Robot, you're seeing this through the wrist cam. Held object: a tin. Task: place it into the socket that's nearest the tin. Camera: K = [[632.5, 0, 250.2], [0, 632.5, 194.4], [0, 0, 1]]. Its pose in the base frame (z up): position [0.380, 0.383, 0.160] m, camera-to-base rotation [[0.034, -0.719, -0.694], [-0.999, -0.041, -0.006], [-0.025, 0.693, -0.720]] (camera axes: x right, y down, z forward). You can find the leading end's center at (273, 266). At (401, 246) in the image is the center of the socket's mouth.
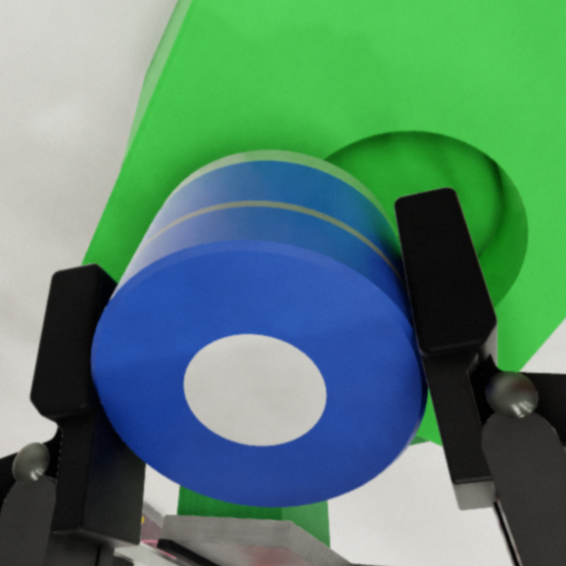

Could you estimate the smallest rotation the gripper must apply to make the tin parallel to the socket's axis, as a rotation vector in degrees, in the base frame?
[1, 1, 0]

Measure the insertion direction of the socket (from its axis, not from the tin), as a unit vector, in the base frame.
[-0.33, -0.08, -0.94]

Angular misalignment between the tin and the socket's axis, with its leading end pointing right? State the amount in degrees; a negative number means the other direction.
1

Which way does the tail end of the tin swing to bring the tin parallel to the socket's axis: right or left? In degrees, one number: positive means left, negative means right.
-1

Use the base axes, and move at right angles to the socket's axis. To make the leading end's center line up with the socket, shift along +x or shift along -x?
-x

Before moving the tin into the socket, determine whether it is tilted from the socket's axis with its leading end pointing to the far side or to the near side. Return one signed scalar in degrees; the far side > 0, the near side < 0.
-1

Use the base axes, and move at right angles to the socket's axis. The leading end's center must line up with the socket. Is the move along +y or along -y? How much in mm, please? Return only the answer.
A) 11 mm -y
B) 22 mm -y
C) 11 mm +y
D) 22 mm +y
B

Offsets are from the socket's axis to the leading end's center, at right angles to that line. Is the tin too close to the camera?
Yes.

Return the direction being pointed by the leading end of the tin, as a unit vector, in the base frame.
[-0.32, -0.10, -0.94]
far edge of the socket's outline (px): (405, 345)
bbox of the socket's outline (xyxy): [280, 131, 528, 345]
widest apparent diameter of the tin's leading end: 251 px
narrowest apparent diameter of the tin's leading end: 215 px
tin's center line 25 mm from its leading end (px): (256, 380)
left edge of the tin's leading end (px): (152, 273)
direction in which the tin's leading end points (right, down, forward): [0.11, -0.42, 0.90]
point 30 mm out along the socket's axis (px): (428, 352)

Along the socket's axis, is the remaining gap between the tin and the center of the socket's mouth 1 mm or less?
no
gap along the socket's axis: 20 mm
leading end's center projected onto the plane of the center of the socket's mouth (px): (279, 209)
